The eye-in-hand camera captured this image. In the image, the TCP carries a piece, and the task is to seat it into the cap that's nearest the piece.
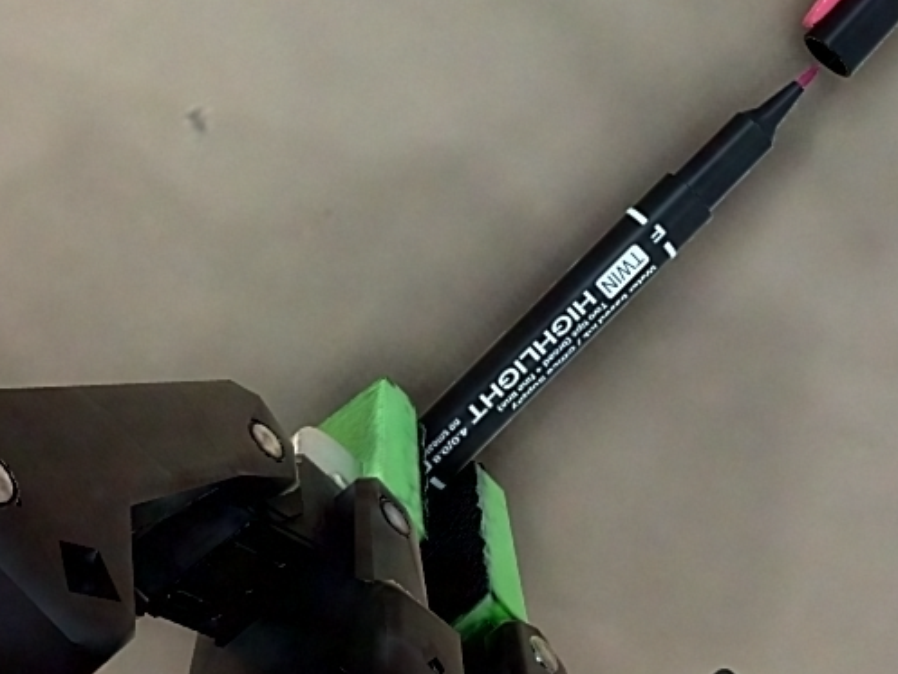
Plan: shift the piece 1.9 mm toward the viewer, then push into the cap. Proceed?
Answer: No. That move goes the wrong way. Swing the piece's back end 3° away from the viewer, pivoting on its leading end. Move the piece 1.9 mm away from the viewer. Then slide it straight in.

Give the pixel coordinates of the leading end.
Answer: [818, 65]

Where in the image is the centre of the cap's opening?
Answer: [826, 56]

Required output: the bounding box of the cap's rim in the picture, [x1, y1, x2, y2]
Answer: [806, 38, 846, 74]

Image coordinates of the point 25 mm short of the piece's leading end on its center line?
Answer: [715, 168]

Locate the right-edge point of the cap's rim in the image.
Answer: [845, 73]

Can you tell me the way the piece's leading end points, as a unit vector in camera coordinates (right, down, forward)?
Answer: [0.71, -0.69, 0.14]

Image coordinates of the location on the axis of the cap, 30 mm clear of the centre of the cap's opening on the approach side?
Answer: [706, 184]

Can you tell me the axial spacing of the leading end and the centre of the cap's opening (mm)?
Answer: 2.6

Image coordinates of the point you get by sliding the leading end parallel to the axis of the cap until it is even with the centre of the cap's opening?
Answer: [829, 54]

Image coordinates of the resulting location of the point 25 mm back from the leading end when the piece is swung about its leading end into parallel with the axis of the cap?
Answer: [718, 173]
